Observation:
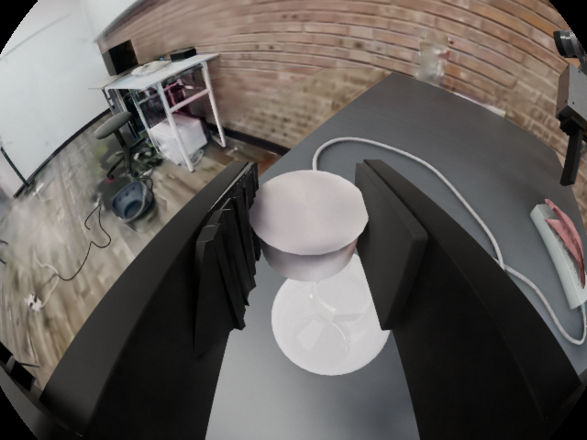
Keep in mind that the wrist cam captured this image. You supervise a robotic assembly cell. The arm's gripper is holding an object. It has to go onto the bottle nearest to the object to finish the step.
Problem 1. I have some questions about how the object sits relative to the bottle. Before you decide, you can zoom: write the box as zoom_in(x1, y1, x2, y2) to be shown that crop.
zoom_in(190, 90, 450, 350)
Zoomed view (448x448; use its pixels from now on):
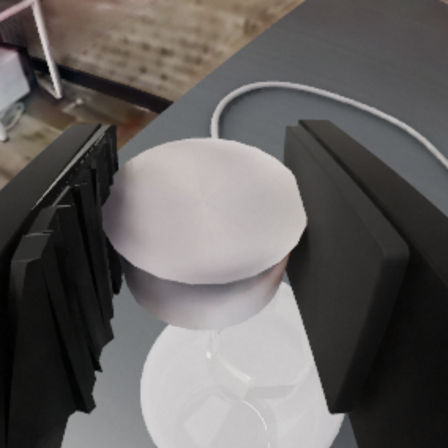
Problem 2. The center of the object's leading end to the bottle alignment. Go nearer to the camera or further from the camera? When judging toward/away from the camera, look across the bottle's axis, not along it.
Nearer
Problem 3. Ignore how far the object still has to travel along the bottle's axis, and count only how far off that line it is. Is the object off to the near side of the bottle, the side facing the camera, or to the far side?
far
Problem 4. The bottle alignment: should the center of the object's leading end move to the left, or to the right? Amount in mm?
Right, 16 mm
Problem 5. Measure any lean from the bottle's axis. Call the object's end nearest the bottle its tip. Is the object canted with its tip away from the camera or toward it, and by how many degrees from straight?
Tip toward the camera, 6°
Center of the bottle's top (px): [268, 331]
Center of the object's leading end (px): [203, 259]
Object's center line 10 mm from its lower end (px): [203, 224]
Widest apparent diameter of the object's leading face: 160 px
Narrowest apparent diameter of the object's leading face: 127 px
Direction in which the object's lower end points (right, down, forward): [0.04, 0.68, 0.73]
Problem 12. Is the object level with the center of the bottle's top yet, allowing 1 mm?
No
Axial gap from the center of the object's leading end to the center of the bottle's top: 15 mm
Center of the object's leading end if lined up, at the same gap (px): [279, 301]
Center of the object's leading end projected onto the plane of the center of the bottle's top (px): [203, 294]
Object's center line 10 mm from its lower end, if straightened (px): [203, 229]
